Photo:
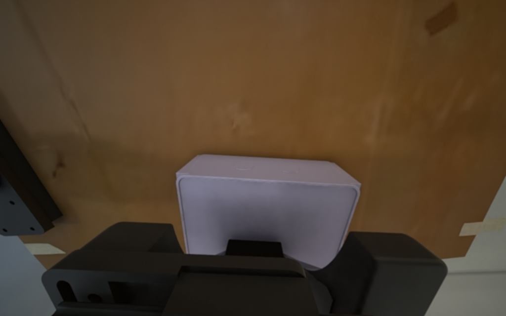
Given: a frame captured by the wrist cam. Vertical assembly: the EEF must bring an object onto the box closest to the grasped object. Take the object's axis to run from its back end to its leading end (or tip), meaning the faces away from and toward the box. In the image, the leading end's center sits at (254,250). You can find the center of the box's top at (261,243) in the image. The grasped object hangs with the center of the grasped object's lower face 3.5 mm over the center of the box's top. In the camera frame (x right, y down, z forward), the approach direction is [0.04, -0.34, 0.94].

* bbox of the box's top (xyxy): [177, 176, 359, 292]
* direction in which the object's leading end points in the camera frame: [0.03, -0.22, 0.97]
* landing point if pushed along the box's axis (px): (254,247)
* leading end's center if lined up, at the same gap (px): (261,246)
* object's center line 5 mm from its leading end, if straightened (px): (254,255)
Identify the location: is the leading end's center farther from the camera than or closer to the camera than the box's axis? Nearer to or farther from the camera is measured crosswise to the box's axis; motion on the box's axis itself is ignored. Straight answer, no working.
farther
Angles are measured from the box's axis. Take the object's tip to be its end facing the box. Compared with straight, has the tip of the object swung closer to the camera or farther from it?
farther
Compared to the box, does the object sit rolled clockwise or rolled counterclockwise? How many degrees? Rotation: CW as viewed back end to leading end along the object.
counterclockwise, 1.1°
